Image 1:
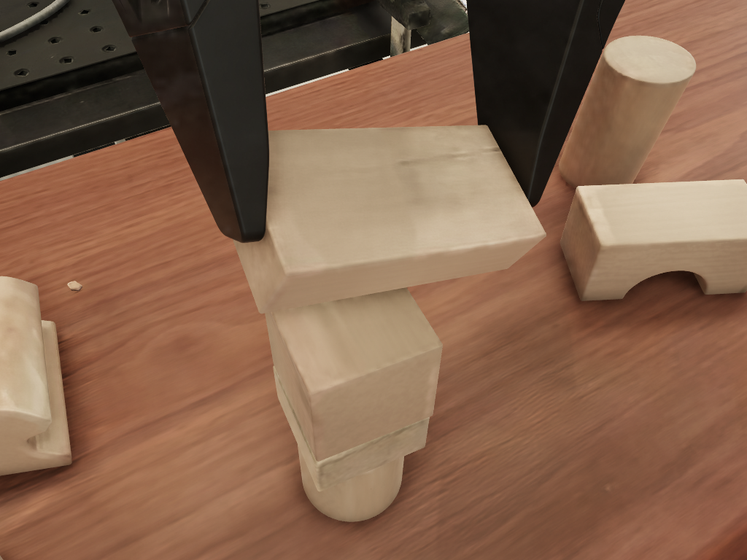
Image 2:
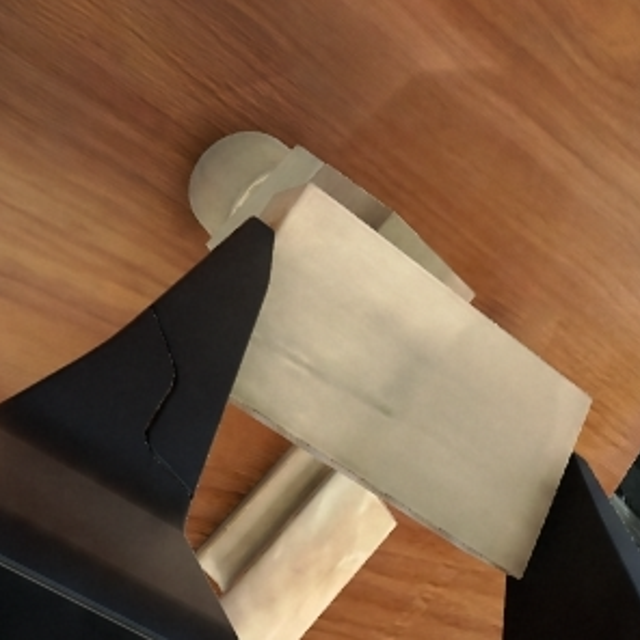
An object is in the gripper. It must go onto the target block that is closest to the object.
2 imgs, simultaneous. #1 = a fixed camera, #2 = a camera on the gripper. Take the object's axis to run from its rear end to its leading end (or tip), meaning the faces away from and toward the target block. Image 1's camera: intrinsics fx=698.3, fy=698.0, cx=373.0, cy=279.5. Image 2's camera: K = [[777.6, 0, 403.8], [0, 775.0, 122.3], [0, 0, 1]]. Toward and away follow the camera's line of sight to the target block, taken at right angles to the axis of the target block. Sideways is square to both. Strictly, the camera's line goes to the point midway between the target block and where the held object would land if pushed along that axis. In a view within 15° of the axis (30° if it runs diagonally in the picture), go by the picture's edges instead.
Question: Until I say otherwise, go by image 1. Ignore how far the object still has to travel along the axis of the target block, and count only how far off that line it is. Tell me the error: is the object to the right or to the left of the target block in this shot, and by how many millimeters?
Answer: To the right, 4 millimeters

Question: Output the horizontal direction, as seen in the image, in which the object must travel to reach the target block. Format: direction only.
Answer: left

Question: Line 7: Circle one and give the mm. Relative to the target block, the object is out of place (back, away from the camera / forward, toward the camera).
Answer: Back, away from the camera, 11 mm

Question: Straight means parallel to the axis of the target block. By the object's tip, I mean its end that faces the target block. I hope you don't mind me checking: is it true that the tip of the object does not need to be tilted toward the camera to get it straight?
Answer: No

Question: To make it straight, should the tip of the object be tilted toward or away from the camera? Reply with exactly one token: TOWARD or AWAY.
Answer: TOWARD

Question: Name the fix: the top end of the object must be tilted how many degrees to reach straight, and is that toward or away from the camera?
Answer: 9 degrees away from the camera

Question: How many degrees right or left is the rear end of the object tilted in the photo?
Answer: 24° right.

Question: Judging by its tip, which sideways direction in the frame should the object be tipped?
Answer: Right

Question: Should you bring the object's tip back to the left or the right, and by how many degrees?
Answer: The right, 24°
